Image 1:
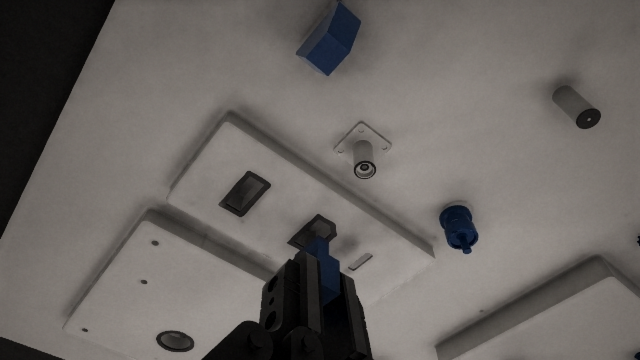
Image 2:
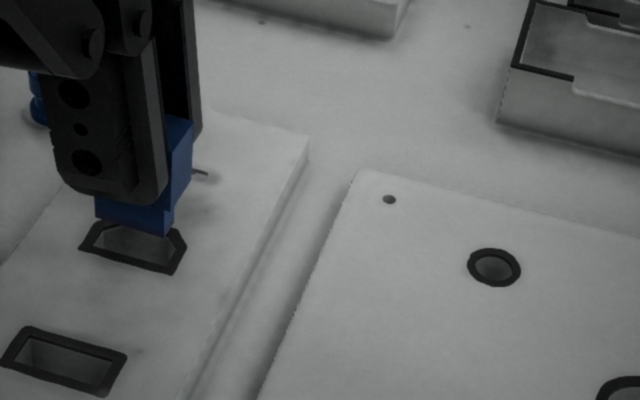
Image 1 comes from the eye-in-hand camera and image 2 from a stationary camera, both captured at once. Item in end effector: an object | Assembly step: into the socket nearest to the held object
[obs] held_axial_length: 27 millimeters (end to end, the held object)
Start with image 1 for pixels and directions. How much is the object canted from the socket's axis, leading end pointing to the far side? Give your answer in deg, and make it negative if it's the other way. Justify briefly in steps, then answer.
If it were straight, the object would be seen about 46° from end-on
It's seen about 48° from end-on
Its rear end leans 48 - 46 = 2° to the far side, so its leading end points to the near side
Final answer: -2
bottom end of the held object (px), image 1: [313, 249]
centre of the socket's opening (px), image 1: [314, 236]
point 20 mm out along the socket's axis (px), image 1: [312, 270]
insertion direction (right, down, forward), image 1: [0.02, -0.59, 0.81]
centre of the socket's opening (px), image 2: [138, 242]
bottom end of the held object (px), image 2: [136, 217]
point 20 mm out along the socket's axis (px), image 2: [135, 176]
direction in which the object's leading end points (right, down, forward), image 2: [-0.11, 0.75, 0.66]
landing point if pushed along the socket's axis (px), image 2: [137, 242]
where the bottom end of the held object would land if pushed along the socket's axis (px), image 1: [313, 236]
